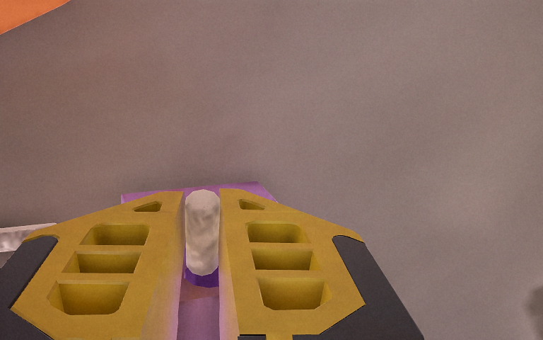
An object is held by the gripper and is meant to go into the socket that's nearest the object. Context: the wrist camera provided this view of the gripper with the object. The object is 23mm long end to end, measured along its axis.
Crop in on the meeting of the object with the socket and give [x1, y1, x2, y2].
[130, 150, 290, 310]
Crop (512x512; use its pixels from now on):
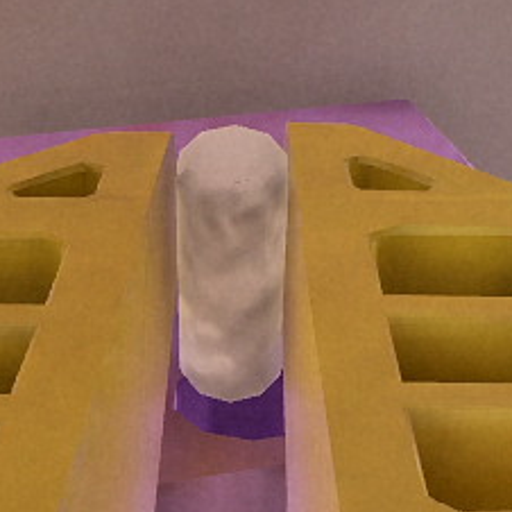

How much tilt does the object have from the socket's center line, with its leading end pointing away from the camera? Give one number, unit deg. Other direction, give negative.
23

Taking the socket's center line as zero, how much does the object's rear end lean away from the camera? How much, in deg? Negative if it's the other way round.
-23
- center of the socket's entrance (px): (254, 396)
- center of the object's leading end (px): (232, 367)
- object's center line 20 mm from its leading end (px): (232, 187)
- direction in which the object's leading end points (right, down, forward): [-0.08, 0.72, 0.69]
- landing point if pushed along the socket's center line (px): (231, 393)
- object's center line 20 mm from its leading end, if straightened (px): (235, 122)
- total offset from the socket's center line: 1.8 mm
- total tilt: 23 degrees
